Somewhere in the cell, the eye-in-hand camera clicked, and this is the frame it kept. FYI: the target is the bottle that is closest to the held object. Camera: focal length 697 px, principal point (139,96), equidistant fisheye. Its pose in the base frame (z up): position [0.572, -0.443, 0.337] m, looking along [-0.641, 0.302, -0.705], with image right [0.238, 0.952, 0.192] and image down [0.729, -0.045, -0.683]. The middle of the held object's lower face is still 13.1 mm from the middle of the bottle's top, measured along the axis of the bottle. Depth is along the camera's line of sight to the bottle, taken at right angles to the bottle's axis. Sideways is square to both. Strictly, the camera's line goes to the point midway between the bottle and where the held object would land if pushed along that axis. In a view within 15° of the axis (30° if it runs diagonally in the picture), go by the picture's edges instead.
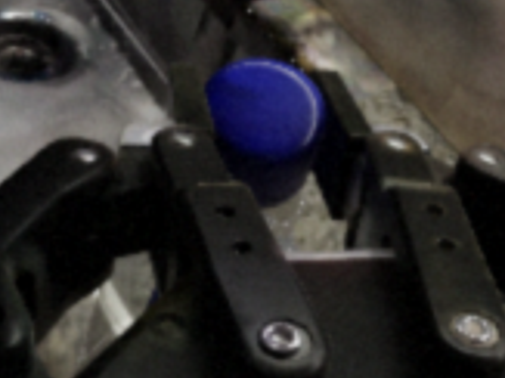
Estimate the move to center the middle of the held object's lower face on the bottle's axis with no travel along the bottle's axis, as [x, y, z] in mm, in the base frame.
[1.9, 7.3, 0.0]
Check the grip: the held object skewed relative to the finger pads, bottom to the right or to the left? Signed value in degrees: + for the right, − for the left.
1.7
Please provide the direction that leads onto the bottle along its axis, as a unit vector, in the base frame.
[0.00, 0.00, -1.00]
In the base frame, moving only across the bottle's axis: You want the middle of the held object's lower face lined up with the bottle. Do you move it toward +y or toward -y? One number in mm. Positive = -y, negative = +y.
-7.3
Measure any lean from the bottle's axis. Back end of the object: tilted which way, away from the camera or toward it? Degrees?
Toward the camera, 12.1°
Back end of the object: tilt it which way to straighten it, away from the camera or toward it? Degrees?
Away from the camera, 12.1°
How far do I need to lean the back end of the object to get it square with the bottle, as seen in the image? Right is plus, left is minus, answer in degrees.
5.9°
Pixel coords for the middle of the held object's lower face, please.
(251,156)
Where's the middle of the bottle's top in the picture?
(262,190)
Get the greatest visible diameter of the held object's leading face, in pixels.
120 px
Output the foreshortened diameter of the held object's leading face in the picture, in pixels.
102 px
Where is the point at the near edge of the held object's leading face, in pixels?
(226,204)
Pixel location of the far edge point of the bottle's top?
(277,160)
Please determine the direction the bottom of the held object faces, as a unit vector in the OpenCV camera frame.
[0.00, 0.59, 0.81]
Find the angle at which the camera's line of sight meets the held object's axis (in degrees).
32.4°
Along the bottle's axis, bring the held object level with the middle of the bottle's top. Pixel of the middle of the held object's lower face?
(236,186)
